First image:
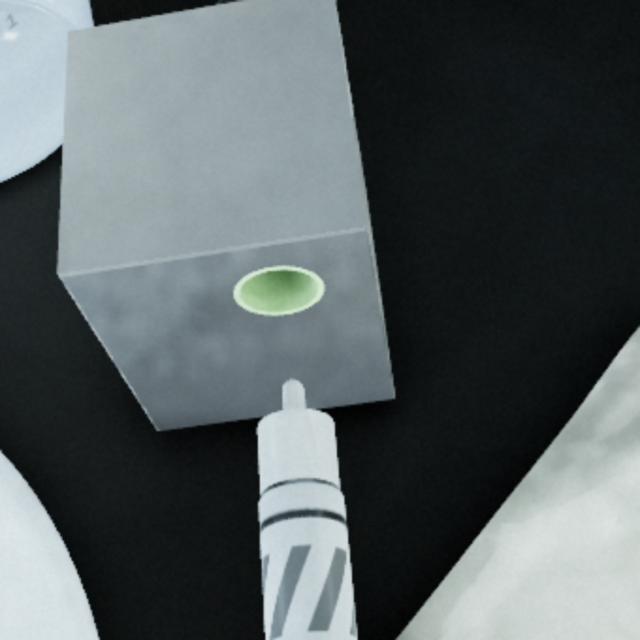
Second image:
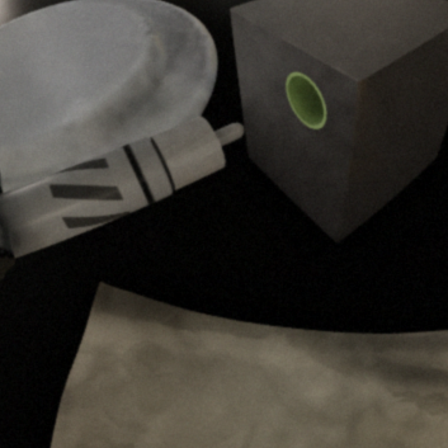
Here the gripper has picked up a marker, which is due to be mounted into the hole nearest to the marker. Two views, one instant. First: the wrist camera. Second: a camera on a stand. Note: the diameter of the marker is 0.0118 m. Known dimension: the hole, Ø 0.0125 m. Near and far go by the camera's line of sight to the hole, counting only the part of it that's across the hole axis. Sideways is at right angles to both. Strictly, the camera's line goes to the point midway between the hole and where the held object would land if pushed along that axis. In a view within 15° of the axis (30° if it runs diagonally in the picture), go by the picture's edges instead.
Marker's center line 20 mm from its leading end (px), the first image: (302, 509)
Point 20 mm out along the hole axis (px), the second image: (230, 139)
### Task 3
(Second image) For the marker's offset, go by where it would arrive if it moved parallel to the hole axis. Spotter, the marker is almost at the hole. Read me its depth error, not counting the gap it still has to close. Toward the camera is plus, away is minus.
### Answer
+2.7 mm
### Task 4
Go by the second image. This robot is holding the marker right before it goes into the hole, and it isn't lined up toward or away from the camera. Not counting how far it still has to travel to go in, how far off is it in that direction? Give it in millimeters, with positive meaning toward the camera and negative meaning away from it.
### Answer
+2.7 mm
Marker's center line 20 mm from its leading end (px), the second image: (151, 168)
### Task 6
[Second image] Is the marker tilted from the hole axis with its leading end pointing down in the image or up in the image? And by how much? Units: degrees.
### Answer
Down, 1°
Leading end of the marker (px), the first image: (292, 380)
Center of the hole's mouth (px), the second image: (305, 101)
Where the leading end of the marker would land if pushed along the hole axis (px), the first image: (284, 281)
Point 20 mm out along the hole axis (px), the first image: (288, 405)
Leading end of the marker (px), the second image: (243, 127)
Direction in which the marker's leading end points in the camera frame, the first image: [-0.06, -0.84, 0.54]
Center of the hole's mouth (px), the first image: (279, 291)
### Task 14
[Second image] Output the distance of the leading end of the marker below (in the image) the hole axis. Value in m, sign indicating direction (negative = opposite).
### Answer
-0.0010
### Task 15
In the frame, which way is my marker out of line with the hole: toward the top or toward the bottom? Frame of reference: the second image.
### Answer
top
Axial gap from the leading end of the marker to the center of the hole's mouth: 0.0174 m
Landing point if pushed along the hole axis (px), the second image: (308, 94)
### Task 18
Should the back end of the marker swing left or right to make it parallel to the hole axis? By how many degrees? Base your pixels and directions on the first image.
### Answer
Right, 1°
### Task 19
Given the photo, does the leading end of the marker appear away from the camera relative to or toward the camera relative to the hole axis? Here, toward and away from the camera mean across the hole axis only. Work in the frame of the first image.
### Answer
Toward
